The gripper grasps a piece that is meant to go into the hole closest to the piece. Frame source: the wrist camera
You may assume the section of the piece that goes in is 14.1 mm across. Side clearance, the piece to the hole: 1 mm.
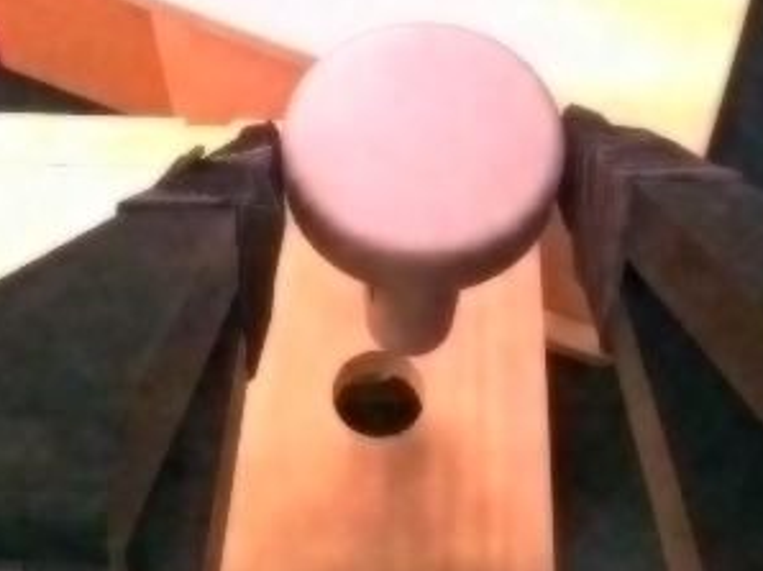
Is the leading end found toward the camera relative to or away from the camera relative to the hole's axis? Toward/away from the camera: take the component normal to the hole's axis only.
away
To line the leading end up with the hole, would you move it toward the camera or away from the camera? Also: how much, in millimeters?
toward, 4.0 mm
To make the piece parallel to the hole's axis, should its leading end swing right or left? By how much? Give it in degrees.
0°
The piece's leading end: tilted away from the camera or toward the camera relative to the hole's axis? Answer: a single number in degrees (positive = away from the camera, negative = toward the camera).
-1
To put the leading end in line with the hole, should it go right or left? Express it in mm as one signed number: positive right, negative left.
-4.0
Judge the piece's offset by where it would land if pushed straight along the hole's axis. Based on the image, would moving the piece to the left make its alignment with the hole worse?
No
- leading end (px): (409, 317)
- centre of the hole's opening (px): (379, 393)
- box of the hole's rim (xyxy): [332, 350, 426, 437]
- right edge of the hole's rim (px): (426, 396)
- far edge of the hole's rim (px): (382, 350)
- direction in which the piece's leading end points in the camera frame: [0.01, 0.61, 0.79]
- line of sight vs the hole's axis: 19°
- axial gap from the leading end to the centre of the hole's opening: 26.2 mm
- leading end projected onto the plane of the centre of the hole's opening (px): (403, 373)
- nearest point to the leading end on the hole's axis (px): (381, 339)
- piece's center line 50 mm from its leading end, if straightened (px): (424, 158)
